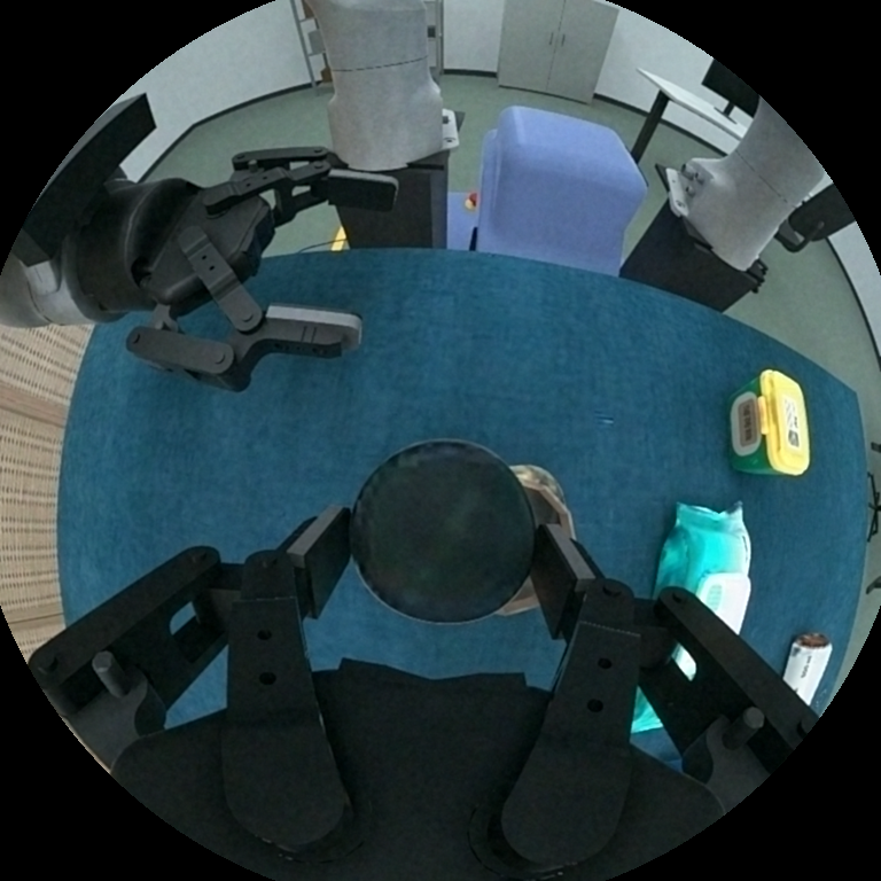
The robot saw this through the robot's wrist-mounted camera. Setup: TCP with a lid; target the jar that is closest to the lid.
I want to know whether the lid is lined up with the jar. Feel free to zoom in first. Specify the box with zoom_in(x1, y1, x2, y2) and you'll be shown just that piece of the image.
zoom_in(180, 330, 610, 760)
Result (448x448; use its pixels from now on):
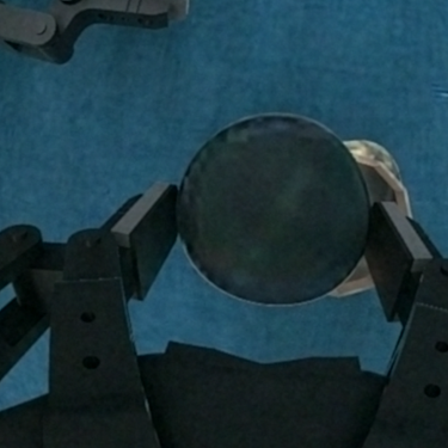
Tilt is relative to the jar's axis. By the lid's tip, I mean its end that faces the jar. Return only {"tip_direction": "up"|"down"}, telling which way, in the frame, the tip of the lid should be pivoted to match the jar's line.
{"tip_direction": "down"}
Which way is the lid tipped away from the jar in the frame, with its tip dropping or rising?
rising
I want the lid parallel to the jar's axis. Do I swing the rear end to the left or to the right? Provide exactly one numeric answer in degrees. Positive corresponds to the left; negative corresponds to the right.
-1.5
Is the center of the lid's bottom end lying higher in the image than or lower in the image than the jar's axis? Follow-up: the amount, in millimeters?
higher, 9.8 mm
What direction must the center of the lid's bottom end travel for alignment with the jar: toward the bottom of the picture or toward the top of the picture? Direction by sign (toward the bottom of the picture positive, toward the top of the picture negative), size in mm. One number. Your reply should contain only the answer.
9.8
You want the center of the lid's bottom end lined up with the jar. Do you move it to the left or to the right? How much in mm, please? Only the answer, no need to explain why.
right, 27.5 mm
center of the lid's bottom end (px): (276, 207)
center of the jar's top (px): (343, 226)
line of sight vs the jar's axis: 14.5°
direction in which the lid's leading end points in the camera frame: [0.03, -0.09, 1.00]
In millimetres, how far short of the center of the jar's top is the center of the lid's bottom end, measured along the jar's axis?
Unclear when looking along the axis: roughly 9 to 24 mm. A side view would settle it.
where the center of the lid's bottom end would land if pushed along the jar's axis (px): (275, 204)
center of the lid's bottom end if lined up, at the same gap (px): (352, 232)
